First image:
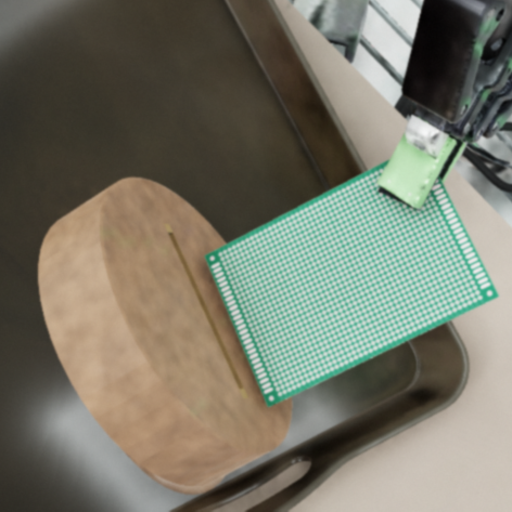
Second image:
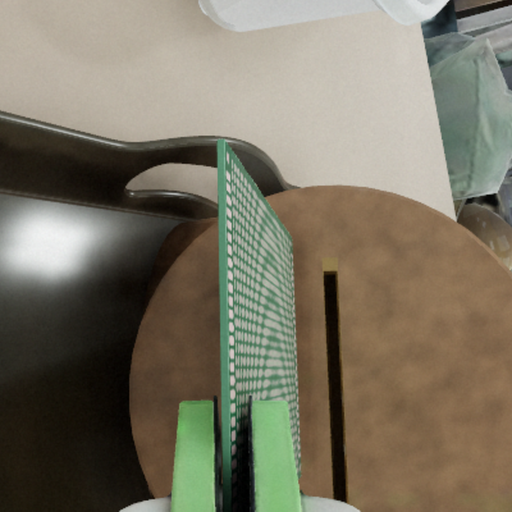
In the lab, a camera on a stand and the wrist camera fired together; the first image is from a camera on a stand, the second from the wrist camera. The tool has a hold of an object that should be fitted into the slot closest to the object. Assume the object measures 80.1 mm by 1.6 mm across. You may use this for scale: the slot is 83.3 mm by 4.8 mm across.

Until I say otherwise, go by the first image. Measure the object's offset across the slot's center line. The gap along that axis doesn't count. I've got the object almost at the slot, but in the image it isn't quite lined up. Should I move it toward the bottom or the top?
top
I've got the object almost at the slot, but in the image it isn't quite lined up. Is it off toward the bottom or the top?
bottom
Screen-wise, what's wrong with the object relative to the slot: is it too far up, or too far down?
It's too far down on the screen.
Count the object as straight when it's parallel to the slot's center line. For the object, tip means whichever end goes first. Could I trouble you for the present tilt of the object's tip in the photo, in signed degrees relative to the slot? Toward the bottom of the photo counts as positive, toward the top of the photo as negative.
-3.3°
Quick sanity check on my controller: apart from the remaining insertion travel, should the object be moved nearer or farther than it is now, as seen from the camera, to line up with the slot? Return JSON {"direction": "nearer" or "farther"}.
{"direction": "nearer"}
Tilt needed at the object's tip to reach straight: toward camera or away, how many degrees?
Away, 4.8°
